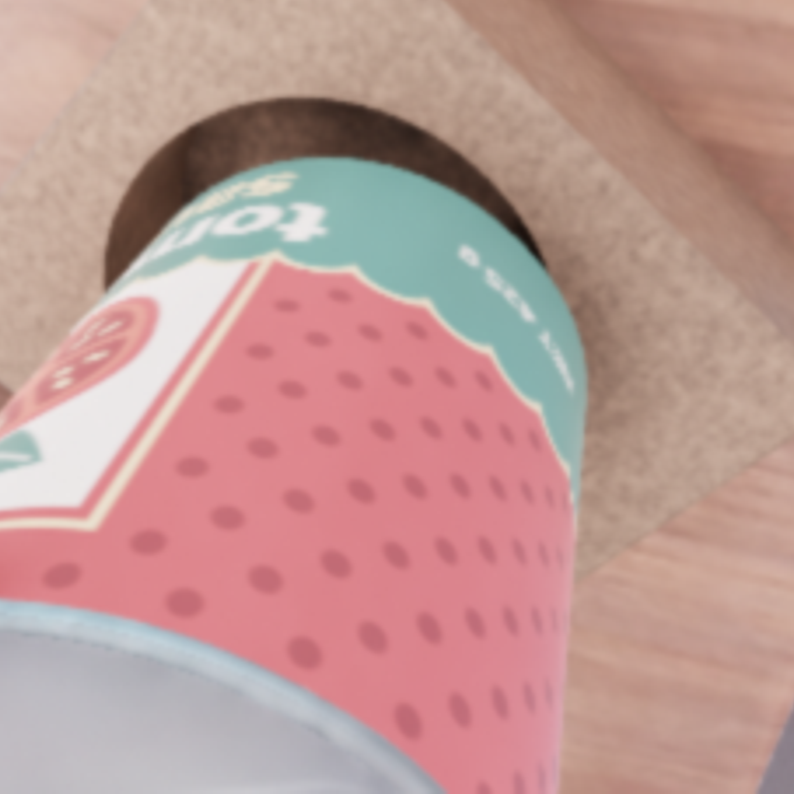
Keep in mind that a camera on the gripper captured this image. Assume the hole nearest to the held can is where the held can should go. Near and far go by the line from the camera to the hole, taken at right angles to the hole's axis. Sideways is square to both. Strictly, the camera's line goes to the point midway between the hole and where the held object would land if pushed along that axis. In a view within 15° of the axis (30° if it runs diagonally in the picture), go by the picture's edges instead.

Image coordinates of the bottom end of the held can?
(352, 374)

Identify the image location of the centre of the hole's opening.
(324, 322)

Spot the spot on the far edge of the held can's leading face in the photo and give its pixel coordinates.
(277, 531)

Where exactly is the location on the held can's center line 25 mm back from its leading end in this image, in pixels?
(305, 483)

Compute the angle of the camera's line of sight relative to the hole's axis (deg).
32°

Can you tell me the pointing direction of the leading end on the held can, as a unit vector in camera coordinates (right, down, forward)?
[0.18, -0.46, 0.87]

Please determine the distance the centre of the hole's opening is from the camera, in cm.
15.9 cm

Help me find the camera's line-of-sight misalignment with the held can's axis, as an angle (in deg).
35°

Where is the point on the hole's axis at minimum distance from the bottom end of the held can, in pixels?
(316, 338)

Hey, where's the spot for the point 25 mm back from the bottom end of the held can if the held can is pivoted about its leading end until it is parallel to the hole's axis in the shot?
(307, 481)

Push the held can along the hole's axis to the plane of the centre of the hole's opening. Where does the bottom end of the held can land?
(359, 357)

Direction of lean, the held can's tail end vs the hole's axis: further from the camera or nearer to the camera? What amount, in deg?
Further, 1°

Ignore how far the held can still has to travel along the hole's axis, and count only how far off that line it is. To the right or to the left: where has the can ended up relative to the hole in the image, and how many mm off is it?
To the right, 6.6 mm

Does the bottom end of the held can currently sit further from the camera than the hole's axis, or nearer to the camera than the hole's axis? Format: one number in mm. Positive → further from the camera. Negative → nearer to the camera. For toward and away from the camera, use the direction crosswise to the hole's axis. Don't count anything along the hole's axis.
+2.8

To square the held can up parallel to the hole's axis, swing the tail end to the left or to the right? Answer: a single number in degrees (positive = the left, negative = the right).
0
